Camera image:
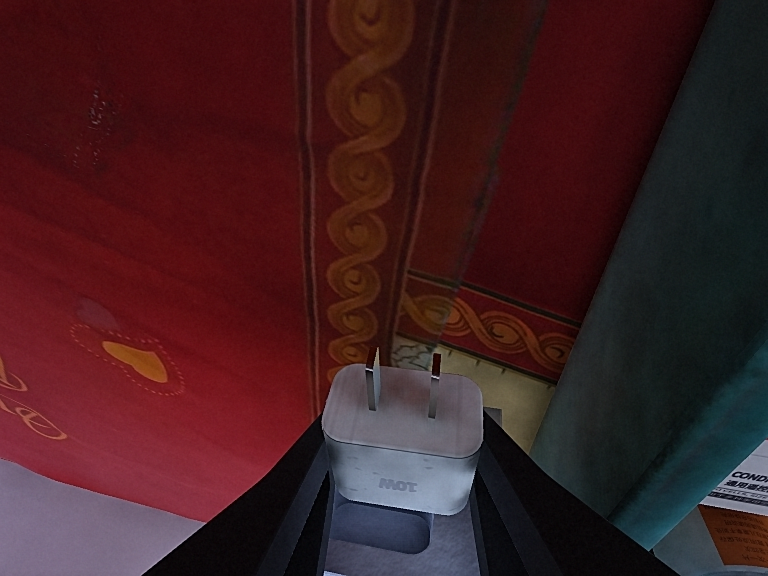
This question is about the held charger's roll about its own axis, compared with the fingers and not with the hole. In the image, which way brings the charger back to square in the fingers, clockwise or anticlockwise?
anticlockwise
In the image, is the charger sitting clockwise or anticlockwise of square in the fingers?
clockwise
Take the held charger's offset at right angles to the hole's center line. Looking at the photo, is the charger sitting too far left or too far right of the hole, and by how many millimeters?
Too far right, 8 mm
